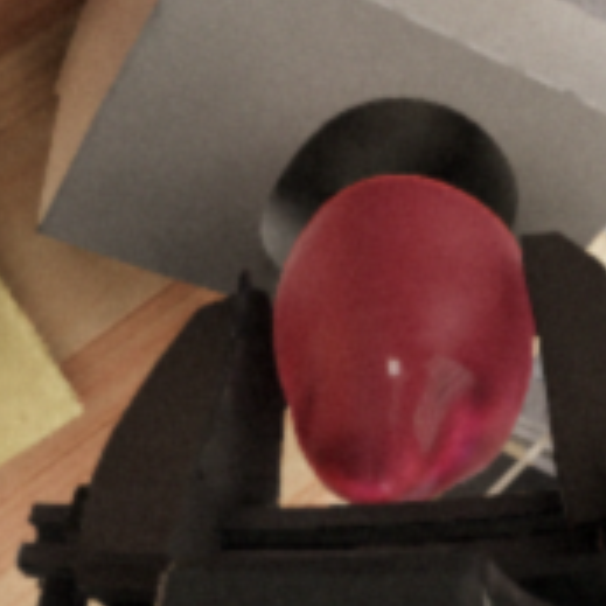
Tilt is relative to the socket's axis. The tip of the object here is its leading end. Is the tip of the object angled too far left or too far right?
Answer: Too far right
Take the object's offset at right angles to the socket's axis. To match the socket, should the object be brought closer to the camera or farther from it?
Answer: Closer
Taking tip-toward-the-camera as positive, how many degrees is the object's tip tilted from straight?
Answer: -6.5 degrees
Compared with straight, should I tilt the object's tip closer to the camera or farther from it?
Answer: Closer to the camera.
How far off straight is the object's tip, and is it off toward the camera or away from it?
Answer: 6.5°, away from the camera
